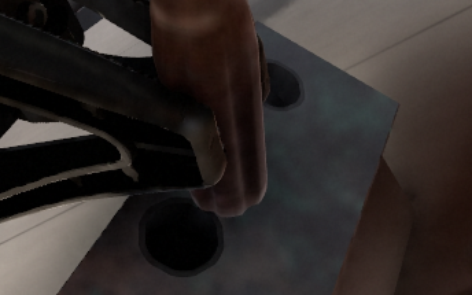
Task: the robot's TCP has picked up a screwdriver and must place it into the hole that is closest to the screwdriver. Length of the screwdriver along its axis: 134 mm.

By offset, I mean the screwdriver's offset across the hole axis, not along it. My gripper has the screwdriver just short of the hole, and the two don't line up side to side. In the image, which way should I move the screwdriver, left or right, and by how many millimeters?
Left, 4 mm
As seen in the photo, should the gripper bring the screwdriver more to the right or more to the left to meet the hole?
It should bring it more to the left.
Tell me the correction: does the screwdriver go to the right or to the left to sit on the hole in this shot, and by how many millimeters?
To the left, 4 millimeters
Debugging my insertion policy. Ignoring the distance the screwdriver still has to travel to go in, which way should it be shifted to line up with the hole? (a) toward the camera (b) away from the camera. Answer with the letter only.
a
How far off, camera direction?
5 mm too far from the camera.
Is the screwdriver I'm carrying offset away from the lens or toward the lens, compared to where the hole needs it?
It's offset away from the lens.
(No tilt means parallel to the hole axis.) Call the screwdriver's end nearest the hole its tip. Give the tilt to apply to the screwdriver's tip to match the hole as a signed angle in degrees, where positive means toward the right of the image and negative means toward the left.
-20°
